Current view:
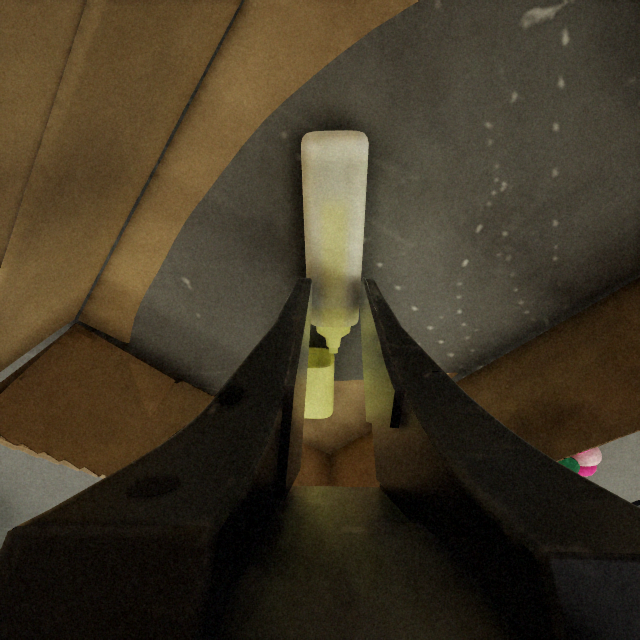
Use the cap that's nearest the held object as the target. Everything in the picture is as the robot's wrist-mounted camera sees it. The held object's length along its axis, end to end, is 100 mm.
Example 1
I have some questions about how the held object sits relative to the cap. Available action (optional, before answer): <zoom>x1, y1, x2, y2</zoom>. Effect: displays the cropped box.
<zoom>290, 290, 420, 420</zoom>
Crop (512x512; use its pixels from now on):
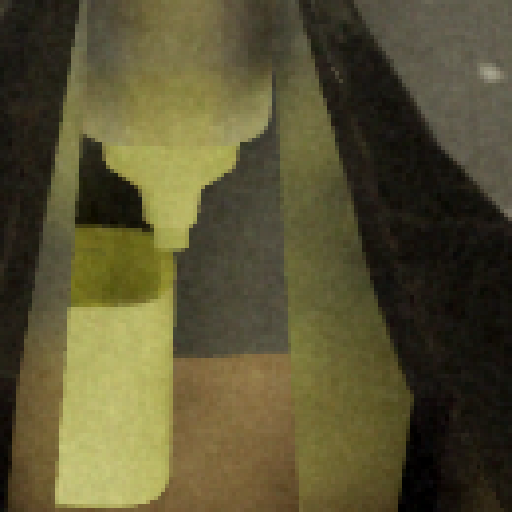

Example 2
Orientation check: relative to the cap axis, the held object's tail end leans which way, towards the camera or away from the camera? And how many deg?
Towards, 1°

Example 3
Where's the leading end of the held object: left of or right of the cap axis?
Right

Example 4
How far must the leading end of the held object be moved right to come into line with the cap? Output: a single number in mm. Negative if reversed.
-11.3

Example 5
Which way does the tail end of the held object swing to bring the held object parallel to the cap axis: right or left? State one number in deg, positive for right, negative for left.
0

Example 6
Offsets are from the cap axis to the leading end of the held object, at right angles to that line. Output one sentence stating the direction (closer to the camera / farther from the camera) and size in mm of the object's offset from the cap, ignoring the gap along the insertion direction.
The object is 1.3 mm farther from the camera.

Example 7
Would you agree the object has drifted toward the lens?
No
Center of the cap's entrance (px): (84, 265)
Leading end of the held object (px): (170, 246)
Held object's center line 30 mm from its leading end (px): (171, 59)
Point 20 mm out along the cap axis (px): (79, 144)
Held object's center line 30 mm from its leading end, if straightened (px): (171, 56)
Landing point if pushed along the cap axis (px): (170, 257)
